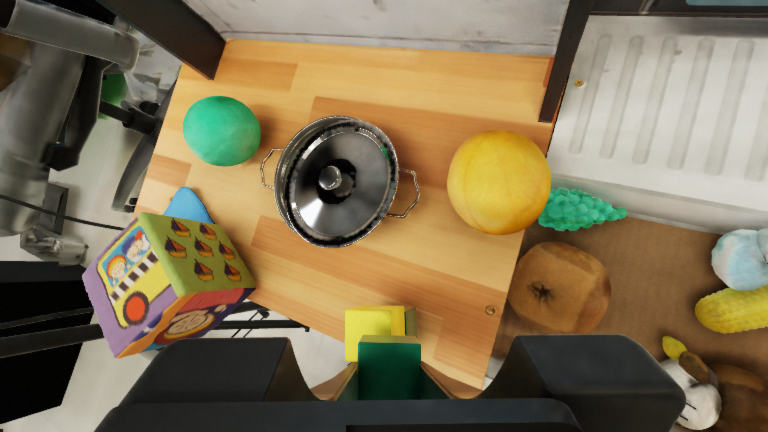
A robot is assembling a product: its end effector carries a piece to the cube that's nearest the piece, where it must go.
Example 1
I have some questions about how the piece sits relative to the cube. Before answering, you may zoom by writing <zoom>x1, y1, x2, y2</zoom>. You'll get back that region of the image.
<zoom>300, 222, 510, 432</zoom>
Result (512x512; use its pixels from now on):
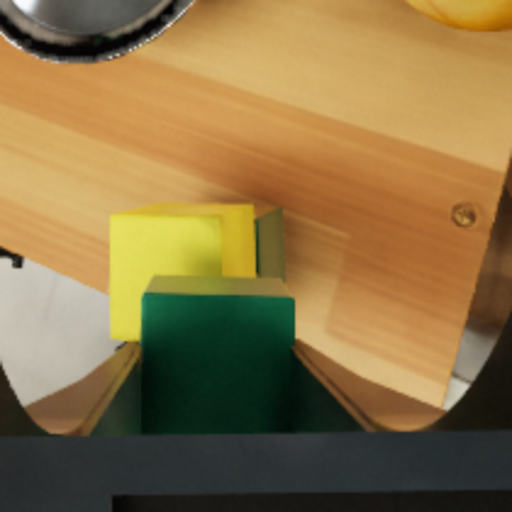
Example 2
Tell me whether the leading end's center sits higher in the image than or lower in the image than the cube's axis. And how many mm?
lower, 11.1 mm
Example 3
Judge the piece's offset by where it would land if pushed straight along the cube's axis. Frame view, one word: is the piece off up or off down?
down
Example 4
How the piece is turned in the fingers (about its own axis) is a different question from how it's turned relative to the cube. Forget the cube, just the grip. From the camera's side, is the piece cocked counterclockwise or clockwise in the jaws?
clockwise
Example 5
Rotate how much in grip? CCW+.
+2°
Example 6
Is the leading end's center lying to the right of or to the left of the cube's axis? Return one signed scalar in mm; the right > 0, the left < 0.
16.1
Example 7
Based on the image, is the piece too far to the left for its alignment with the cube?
No
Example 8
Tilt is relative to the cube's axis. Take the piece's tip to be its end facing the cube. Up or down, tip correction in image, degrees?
Up 5°
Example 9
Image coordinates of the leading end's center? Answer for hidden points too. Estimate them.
(215, 345)
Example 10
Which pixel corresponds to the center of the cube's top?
(163, 279)
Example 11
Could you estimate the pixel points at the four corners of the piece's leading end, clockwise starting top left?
(152, 273), (281, 277), (281, 420), (146, 416)
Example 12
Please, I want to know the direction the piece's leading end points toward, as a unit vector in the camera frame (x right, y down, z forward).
[0.00, 0.24, 0.97]
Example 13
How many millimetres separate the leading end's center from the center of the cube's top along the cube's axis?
8.8 mm
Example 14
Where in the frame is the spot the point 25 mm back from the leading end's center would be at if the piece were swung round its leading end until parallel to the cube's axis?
(171, 382)
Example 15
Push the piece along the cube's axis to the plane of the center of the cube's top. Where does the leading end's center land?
(227, 334)
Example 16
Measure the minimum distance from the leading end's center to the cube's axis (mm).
19.6 mm
